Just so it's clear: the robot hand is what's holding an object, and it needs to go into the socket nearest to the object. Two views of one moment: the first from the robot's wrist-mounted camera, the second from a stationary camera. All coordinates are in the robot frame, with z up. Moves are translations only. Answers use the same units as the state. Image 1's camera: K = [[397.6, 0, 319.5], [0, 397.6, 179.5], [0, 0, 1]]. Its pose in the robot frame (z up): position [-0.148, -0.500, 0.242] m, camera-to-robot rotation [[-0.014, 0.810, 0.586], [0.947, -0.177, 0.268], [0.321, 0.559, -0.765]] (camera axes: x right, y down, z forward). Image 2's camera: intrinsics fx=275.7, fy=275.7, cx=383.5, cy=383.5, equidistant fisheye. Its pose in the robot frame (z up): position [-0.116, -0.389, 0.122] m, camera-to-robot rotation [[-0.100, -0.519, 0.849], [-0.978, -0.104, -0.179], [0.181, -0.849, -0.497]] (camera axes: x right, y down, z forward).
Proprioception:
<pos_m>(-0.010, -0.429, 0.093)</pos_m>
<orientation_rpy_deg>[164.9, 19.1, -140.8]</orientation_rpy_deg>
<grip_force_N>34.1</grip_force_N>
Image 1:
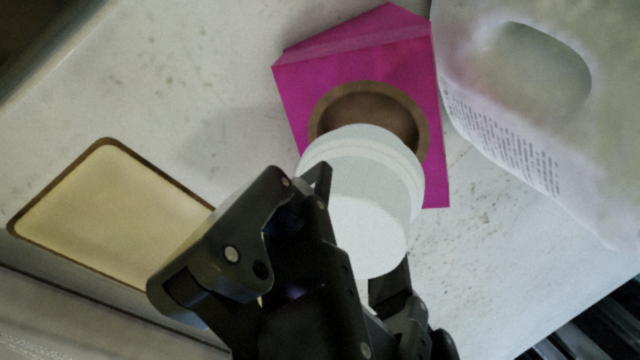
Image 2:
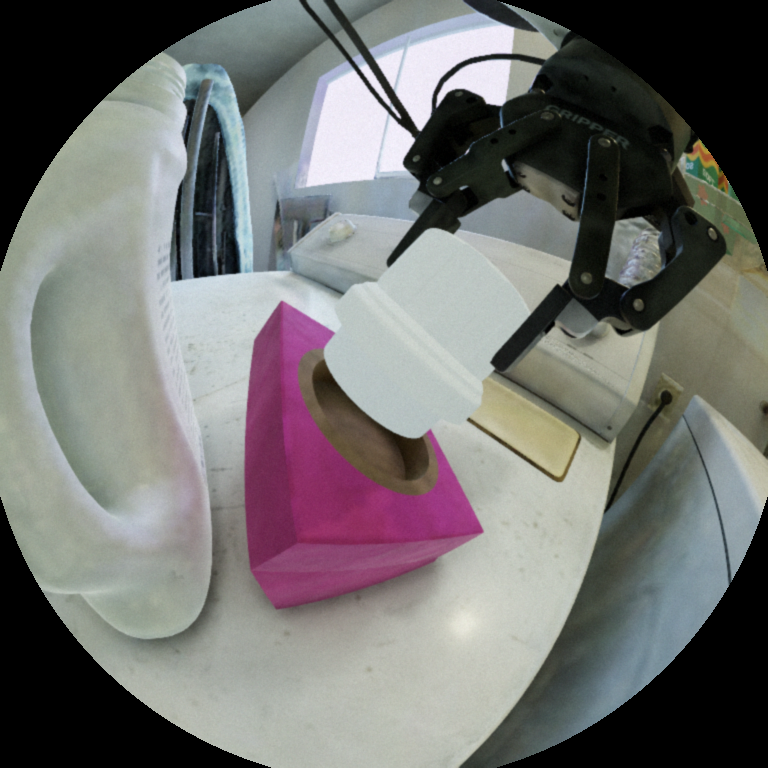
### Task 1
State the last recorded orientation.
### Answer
[164.9, 19.1, -140.8]
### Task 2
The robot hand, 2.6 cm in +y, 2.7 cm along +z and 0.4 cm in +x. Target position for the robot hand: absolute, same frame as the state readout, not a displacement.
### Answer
(-0.006, -0.403, 0.120)
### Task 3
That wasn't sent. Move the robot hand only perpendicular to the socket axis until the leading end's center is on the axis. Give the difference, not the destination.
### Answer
(-0.017, 0.000, 0.000)
